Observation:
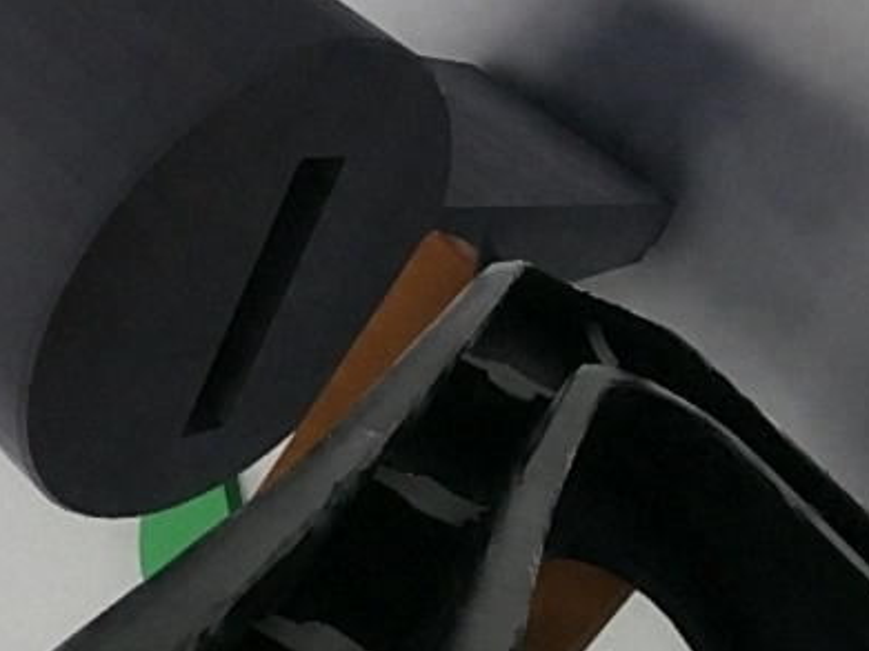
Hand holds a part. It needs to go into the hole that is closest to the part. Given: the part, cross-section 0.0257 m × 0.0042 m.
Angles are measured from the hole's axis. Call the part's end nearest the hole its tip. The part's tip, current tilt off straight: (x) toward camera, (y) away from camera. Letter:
y
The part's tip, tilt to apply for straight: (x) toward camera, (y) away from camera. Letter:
x
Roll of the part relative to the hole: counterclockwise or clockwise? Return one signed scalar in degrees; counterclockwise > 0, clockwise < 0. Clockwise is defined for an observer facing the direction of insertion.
-11.1
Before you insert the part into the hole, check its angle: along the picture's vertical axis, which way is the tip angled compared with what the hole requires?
Up
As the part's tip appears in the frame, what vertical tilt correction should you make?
Tip tilted down
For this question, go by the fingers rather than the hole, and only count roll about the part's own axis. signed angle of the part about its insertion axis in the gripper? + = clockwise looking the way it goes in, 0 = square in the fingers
+11.5°
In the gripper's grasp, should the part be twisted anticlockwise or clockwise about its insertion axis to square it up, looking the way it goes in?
Anticlockwise
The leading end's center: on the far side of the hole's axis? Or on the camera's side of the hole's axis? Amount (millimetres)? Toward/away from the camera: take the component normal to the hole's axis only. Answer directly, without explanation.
6.7 mm to the camera's side
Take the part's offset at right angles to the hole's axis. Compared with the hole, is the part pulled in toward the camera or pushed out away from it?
Pulled in
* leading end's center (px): (346, 377)
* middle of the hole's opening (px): (259, 303)
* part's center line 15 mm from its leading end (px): (487, 513)
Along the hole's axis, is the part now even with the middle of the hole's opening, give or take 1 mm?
no
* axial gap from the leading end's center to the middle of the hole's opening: 13.2 mm
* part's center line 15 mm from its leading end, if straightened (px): (498, 506)
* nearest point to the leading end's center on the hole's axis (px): (373, 400)
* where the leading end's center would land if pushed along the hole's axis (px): (227, 275)
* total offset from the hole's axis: 6.7 mm
